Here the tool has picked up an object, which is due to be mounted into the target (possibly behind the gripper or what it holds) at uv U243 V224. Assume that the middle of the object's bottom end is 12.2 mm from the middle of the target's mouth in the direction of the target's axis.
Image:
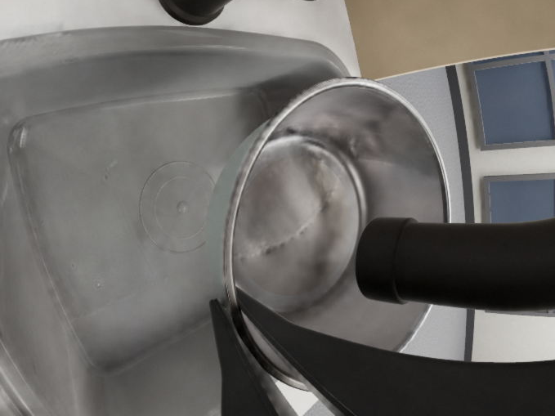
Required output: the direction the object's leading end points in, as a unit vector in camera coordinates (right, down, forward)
[-0.63, 0.00, 0.77]
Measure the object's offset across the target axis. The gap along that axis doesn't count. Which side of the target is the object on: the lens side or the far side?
the far side
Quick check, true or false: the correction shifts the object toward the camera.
True
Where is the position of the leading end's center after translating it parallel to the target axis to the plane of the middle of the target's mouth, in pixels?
(281, 225)
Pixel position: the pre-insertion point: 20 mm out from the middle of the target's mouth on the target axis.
(273, 227)
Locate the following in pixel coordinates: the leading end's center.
(299, 227)
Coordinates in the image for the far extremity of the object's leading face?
(361, 232)
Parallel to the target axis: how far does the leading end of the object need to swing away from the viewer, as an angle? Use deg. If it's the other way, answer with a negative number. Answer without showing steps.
-10
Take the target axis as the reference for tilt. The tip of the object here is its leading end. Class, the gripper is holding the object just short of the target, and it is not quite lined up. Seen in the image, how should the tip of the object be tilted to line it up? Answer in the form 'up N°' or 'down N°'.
down 4°
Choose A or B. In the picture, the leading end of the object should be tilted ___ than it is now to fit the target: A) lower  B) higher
A
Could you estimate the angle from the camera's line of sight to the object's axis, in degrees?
37°
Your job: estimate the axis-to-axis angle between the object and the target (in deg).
11°
